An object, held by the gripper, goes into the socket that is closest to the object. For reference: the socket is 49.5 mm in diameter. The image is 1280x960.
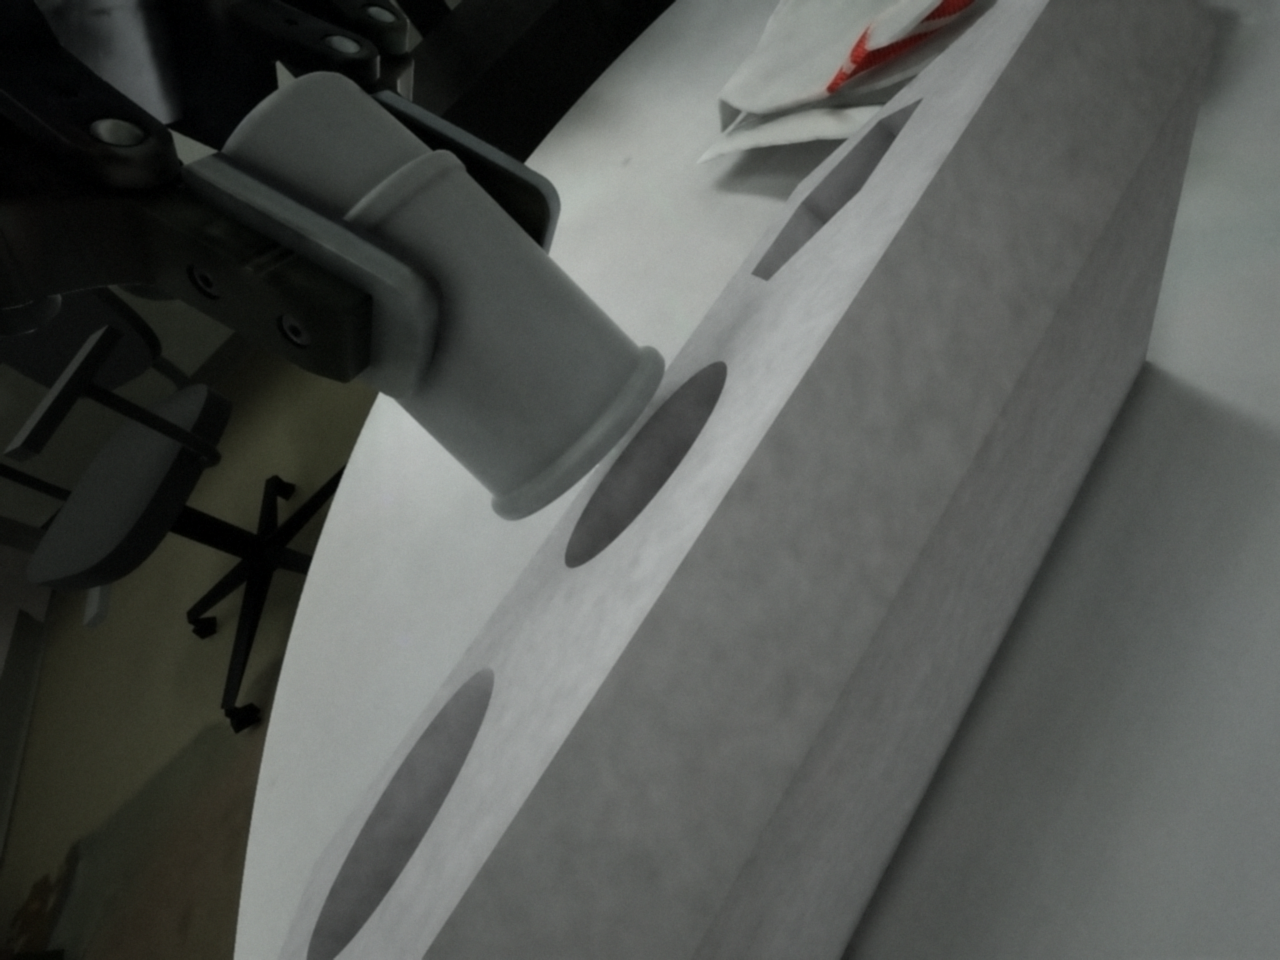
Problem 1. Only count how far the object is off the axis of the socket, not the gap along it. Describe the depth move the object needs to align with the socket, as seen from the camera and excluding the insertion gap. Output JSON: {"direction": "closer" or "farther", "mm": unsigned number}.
{"direction": "closer", "mm": 4.8}
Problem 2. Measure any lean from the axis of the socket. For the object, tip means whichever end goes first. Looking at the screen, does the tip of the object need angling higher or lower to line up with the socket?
Higher
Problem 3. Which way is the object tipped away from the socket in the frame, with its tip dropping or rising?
dropping
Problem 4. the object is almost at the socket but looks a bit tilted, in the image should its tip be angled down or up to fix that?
its tip should be angled up.
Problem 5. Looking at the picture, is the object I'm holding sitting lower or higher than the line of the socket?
lower
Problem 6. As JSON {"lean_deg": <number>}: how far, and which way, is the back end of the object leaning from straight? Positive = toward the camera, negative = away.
{"lean_deg": 8}
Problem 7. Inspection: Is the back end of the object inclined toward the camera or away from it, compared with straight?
The back end is inclined 8° toward the camera.
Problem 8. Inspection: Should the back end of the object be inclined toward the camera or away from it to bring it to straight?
The back end should be inclined 8° away from the camera.
